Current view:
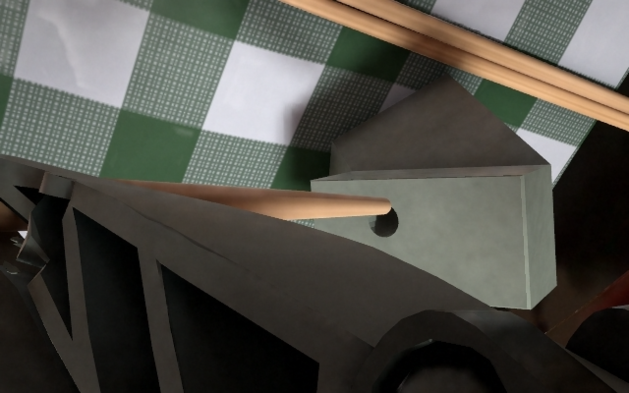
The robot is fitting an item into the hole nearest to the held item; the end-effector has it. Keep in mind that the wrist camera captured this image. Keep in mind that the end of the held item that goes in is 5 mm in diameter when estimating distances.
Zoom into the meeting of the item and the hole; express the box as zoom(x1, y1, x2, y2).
zoom(320, 130, 480, 290)
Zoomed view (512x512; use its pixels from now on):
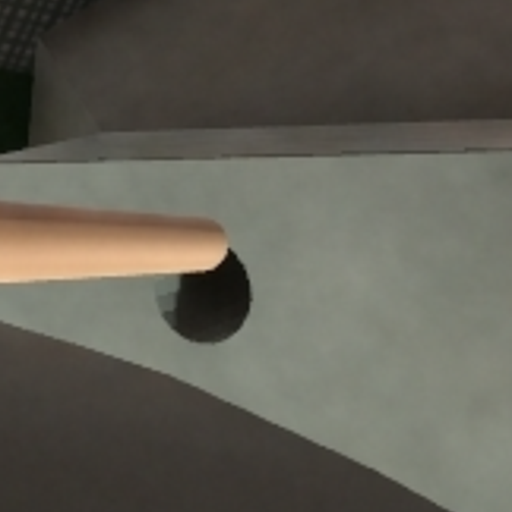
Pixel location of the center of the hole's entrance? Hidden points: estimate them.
(202, 290)
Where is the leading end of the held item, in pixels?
(206, 244)
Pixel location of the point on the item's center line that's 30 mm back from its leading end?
(56, 242)
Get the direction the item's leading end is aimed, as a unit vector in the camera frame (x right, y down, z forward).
[0.44, 0.02, 0.90]
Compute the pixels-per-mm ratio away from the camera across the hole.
10.0
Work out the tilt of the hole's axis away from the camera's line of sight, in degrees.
29°
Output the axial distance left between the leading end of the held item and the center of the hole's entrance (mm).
10.7 mm
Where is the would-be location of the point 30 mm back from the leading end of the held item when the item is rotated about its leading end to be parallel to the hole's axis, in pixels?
(10, 307)
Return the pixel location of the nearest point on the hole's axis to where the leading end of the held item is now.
(142, 311)
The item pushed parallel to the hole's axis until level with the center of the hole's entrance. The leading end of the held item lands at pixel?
(264, 225)
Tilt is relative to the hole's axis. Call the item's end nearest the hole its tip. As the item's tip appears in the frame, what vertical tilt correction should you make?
Tip tilted up
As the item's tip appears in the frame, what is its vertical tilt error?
Tip tilted down
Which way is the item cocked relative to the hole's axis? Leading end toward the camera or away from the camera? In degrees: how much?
Away, 10°
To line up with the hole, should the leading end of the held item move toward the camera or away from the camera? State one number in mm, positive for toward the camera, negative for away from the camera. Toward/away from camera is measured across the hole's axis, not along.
-7.9
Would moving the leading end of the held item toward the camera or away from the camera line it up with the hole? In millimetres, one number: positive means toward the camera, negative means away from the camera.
-7.9
